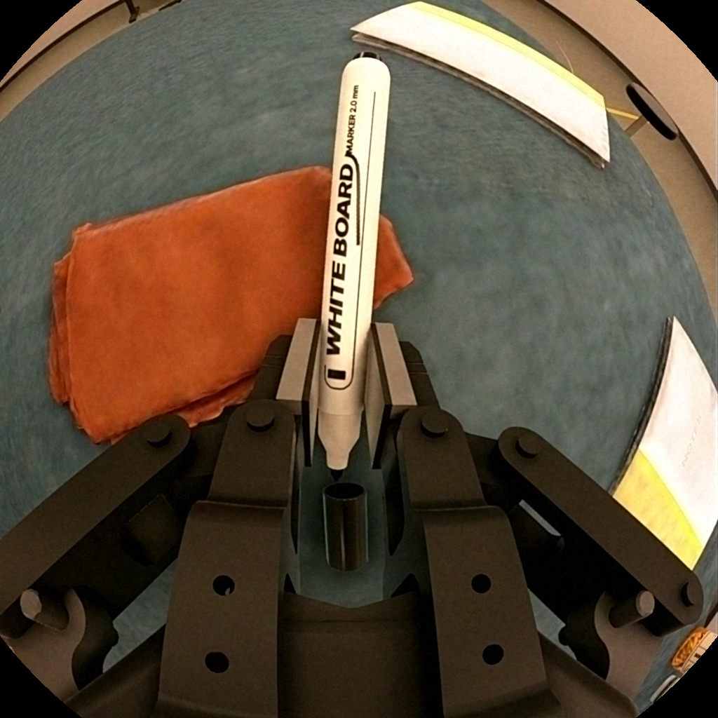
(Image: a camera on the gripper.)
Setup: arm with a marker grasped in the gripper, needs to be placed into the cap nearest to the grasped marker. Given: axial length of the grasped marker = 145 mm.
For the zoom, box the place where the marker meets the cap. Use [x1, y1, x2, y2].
[220, 360, 390, 530]
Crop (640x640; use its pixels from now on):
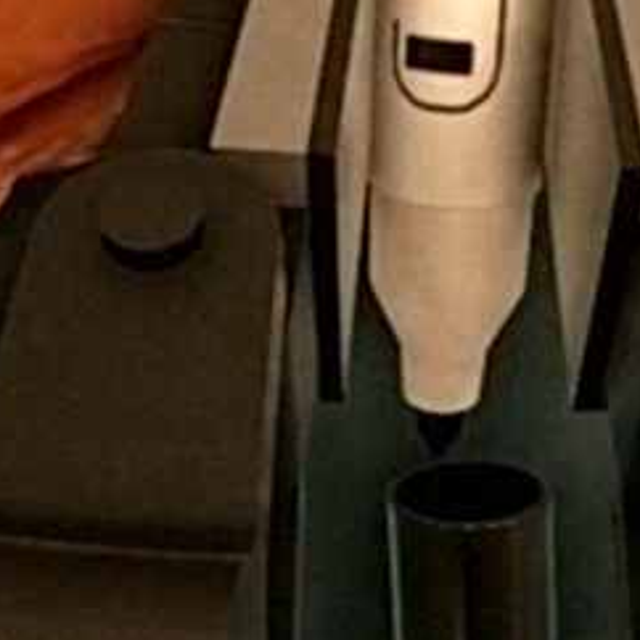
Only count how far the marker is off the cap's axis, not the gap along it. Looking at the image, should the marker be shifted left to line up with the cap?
No
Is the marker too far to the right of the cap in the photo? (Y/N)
N
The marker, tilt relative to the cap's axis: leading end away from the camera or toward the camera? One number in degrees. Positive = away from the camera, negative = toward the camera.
+10
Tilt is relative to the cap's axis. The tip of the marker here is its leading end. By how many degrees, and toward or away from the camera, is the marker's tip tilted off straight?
10 degrees, away from the camera.
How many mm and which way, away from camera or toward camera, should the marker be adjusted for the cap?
2 mm away from the camera.
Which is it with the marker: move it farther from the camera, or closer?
Move it farther from the camera, 2 mm.
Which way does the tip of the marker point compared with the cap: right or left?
Left
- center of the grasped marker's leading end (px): (438, 450)
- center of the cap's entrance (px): (468, 490)
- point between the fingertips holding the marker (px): (466, 5)
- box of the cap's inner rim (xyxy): [397, 463, 539, 520]
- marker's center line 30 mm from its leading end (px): (456, 133)
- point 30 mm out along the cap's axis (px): (459, 173)
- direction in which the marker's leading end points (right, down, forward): [-0.07, 0.98, 0.19]
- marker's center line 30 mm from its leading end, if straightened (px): (427, 118)
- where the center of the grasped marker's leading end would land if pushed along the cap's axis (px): (440, 500)
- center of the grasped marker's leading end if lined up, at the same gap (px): (467, 440)
